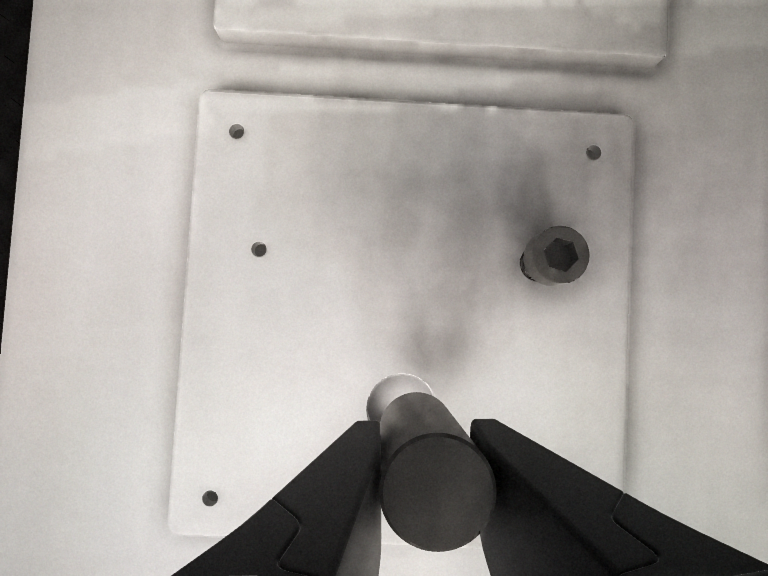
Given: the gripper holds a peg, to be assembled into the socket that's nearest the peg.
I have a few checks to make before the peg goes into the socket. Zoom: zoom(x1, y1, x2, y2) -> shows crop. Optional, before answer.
zoom(280, 320, 480, 520)
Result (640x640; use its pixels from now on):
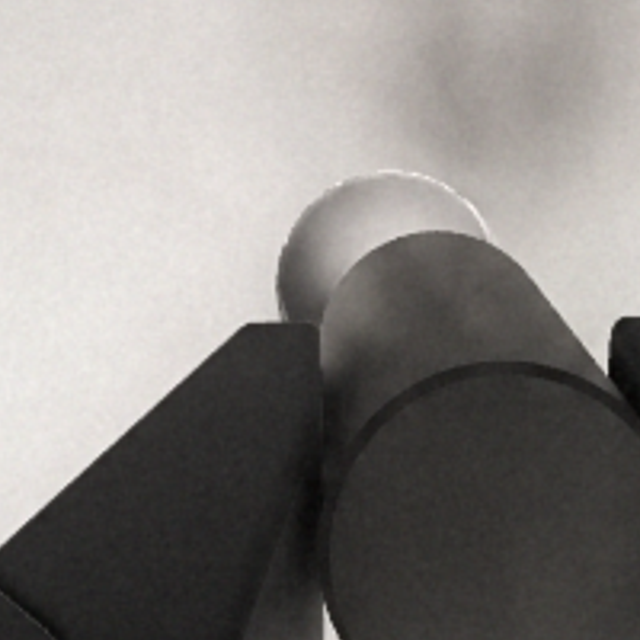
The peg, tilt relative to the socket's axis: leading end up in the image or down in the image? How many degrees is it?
0°
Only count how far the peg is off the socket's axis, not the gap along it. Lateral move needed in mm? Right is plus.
-2.3 mm
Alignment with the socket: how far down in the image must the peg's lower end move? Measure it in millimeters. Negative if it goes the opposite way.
-2.0
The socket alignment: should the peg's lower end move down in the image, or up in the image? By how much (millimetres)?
up, 2.0 mm
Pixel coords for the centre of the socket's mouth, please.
(390, 285)
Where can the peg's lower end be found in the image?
(436, 349)
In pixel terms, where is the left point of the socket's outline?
(276, 285)
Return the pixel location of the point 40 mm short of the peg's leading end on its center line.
(487, 498)
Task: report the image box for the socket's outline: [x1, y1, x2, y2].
[279, 173, 502, 398]
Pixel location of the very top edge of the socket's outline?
(389, 171)
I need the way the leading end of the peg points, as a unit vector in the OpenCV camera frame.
[-0.01, 0.06, 1.00]
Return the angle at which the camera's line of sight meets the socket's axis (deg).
8°
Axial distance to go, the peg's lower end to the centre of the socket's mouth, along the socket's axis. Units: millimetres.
Can't tell exactly from nearly end-on: probably 13 to 29 mm. A look from the side would settle it.
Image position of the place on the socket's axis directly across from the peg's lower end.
(402, 319)
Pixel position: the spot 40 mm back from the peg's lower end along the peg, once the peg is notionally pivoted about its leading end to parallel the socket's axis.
(499, 493)
